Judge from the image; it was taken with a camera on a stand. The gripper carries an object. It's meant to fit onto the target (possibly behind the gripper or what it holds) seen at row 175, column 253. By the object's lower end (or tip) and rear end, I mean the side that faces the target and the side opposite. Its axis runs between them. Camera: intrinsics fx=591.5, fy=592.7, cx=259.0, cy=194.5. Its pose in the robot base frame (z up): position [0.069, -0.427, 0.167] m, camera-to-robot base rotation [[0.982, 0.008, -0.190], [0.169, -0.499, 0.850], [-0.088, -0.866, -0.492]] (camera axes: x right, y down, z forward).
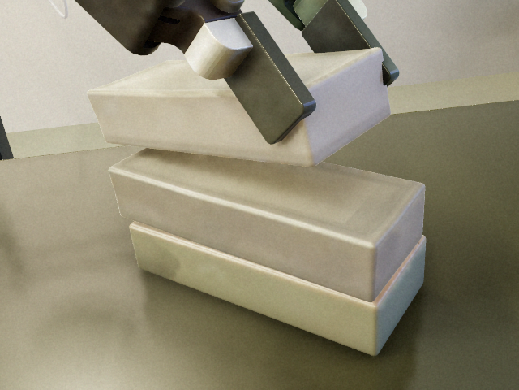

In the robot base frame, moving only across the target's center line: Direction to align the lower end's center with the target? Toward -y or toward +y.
-y
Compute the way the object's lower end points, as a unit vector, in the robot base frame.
[0.16, -0.07, -0.98]
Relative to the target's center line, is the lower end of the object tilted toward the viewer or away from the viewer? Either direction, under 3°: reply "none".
toward
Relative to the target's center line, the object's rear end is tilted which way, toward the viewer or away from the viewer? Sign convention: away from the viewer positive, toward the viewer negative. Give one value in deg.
6
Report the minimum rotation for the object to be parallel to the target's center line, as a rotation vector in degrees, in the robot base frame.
[4, 9, 0]
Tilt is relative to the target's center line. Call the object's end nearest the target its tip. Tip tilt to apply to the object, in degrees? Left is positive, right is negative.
+8°
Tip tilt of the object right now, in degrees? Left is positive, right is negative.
-8°
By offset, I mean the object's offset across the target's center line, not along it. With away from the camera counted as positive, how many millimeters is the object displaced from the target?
9.9 mm
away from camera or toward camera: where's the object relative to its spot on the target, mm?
away from camera, 9.9 mm
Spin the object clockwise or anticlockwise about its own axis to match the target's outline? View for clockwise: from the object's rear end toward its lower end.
anticlockwise
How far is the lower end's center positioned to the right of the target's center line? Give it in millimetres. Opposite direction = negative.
-7.1
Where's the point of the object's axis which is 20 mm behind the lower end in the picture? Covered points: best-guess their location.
(219, 86)
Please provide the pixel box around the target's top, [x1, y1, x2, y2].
[103, 128, 427, 246]
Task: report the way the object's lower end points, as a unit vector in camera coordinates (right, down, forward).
[0.24, 0.89, 0.39]
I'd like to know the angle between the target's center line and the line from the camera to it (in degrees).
63°
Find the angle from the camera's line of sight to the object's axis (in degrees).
73°
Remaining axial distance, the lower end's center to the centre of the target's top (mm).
16.3 mm
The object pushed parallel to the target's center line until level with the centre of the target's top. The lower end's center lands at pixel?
(236, 166)
